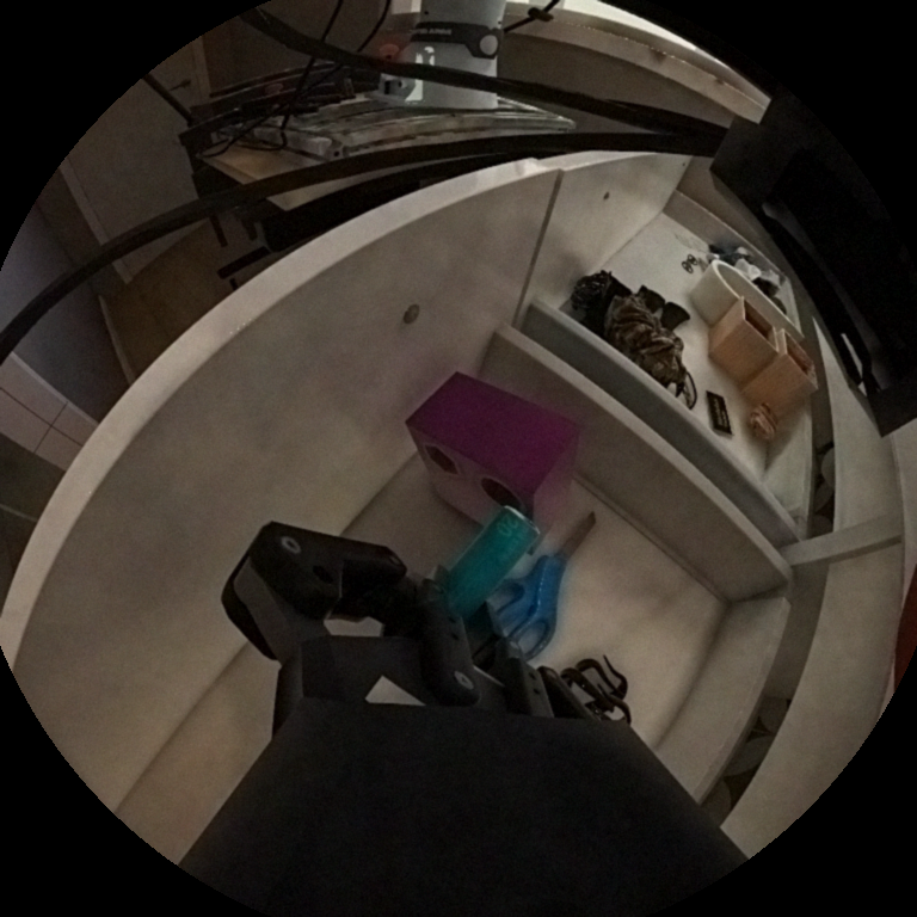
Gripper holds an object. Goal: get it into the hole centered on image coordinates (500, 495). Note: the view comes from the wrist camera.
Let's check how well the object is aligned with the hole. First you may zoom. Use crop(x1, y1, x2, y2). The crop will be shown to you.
crop(390, 470, 610, 690)
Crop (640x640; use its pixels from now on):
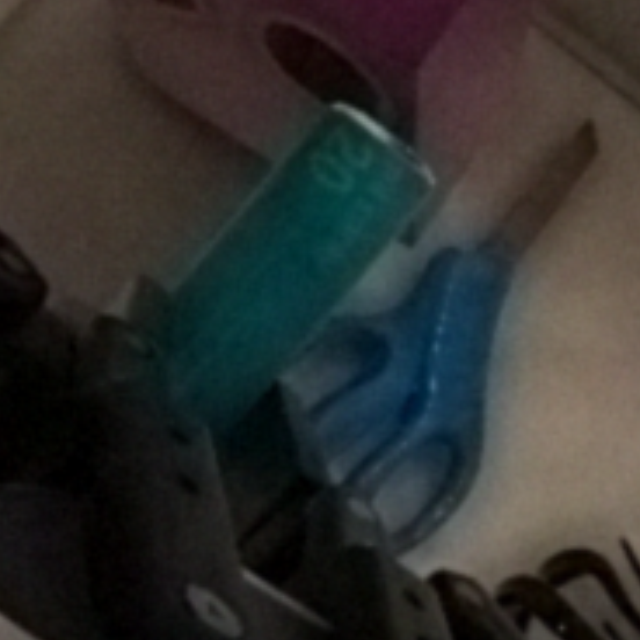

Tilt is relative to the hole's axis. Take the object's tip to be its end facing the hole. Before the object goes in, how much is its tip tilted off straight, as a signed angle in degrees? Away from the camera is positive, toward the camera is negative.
-14°

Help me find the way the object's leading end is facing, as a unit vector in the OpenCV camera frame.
[0.64, -0.76, 0.12]

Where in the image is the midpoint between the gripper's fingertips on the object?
(183, 377)

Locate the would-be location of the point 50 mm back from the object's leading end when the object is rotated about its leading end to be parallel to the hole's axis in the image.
(204, 377)

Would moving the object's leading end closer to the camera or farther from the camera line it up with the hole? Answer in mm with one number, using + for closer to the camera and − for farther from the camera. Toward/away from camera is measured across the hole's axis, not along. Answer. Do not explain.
-2.4

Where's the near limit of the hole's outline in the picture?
(333, 48)

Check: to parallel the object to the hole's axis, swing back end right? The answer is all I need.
Yes

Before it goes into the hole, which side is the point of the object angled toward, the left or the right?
It's angled toward the right.

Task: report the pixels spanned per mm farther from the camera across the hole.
2.0

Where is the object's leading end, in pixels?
(387, 138)

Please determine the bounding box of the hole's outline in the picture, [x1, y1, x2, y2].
[262, 21, 380, 118]

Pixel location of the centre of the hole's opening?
(320, 71)
